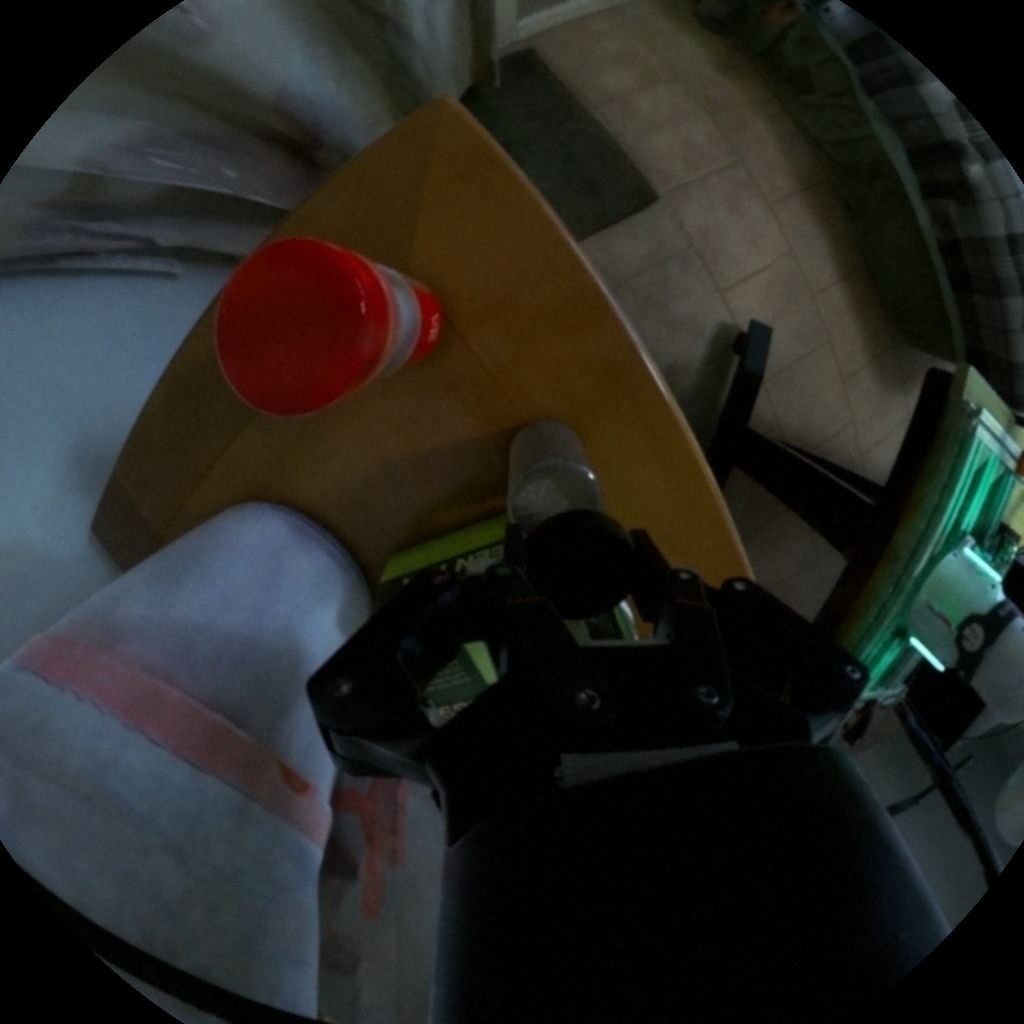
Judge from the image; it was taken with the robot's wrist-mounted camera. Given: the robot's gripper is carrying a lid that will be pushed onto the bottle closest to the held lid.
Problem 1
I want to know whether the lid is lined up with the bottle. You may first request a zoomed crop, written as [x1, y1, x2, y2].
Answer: [470, 370, 730, 630]
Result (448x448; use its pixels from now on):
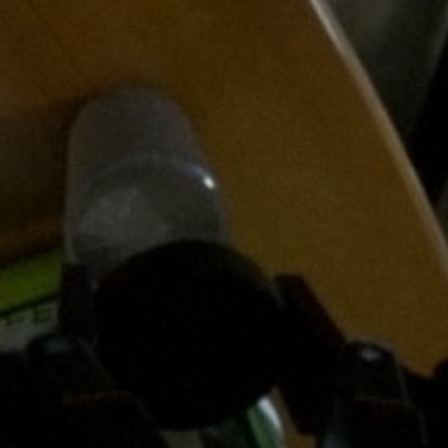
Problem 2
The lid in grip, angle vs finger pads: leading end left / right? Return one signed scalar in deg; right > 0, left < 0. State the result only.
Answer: -0.4
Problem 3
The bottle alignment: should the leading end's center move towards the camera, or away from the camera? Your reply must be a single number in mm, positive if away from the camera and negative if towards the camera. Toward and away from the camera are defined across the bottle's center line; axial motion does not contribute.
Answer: -11.6
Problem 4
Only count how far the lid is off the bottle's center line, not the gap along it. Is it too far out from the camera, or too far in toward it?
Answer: Too far out from the camera, 11.6 mm.
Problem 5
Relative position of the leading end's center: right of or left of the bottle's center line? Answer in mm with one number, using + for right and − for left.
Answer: 3.7
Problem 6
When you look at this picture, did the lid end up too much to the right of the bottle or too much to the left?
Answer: right
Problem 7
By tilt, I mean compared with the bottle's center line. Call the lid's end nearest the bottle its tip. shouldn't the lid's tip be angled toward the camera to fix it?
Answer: no
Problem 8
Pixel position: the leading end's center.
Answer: (183, 325)
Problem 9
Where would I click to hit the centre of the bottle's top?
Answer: (149, 237)
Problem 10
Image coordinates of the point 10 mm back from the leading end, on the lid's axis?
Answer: (189, 352)
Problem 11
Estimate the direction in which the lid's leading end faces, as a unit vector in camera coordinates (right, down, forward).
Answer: [0.01, -0.49, 0.87]
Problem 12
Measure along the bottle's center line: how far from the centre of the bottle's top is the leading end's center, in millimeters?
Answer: 24.5 mm
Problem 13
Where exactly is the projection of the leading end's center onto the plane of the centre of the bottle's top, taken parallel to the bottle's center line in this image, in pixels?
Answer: (172, 274)
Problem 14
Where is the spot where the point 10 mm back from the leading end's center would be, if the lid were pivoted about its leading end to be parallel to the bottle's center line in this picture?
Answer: (189, 349)
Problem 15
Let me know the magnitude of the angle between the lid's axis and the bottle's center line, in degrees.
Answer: 3.4
